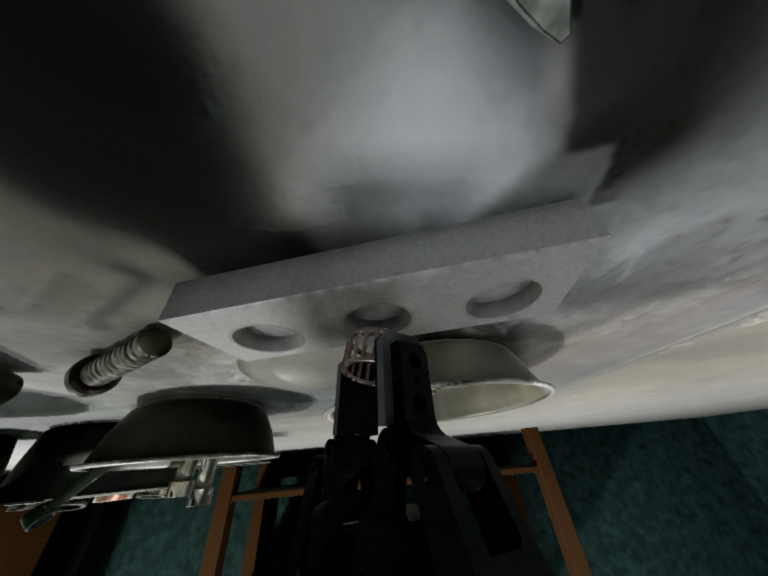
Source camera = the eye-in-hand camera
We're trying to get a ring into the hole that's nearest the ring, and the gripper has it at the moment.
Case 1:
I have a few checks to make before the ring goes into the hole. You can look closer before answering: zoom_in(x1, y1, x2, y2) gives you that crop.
zoom_in(310, 280, 440, 410)
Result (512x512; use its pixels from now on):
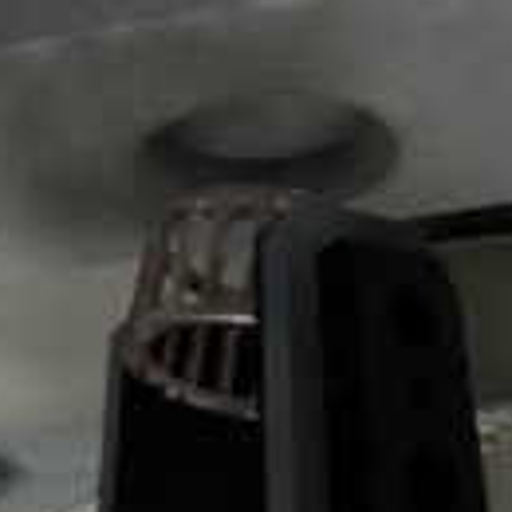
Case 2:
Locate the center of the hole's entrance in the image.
(268, 164)
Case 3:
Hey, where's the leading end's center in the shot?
(270, 247)
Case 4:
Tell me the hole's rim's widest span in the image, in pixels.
267 px
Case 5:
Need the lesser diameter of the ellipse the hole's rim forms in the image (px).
122 px
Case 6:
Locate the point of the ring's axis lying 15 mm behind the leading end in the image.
(254, 353)
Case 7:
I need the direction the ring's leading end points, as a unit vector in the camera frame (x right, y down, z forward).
[0.12, -0.76, 0.64]
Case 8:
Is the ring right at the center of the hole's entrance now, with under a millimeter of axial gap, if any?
no
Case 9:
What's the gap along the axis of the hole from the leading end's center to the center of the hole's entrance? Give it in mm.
11.6 mm
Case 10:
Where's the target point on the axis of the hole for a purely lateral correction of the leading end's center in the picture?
(273, 241)
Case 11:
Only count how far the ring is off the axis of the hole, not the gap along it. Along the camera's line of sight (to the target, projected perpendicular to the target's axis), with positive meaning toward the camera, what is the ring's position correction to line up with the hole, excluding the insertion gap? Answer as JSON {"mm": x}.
{"mm": 2.0}
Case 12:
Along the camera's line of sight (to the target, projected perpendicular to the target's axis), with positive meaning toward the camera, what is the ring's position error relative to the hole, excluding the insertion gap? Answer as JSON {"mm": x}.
{"mm": -2.0}
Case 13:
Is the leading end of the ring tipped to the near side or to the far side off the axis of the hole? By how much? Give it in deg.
far side, 6.0 deg
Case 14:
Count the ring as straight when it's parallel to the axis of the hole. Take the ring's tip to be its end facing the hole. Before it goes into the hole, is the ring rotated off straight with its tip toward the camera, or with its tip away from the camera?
It's rotated with its tip away from the camera.
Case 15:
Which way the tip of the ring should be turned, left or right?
It should be turned to the left.
